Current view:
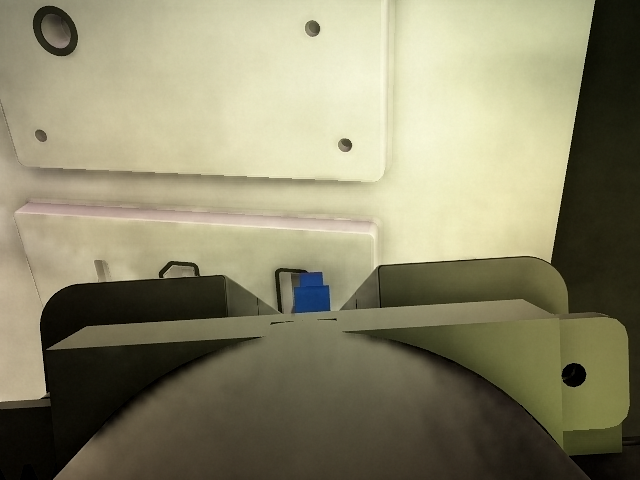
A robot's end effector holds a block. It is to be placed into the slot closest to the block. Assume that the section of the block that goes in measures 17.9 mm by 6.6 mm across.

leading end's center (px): (312, 298)
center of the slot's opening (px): (294, 300)
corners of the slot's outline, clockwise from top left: (280, 273), (304, 274), (307, 327), (284, 325)
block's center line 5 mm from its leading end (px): (313, 307)
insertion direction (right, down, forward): [0.20, -0.48, 0.85]
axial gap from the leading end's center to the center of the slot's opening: 5 mm
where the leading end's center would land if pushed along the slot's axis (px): (315, 289)
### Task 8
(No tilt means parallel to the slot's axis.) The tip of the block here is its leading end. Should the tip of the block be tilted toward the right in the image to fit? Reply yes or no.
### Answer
yes
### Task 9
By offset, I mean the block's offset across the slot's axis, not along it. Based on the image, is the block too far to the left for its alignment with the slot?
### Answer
No
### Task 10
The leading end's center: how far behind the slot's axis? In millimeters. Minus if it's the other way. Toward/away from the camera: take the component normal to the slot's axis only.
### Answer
-7
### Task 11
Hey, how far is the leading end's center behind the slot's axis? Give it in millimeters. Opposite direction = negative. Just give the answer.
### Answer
-7
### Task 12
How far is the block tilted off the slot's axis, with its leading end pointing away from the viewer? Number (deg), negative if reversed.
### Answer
5
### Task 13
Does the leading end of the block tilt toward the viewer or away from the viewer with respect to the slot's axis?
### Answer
away
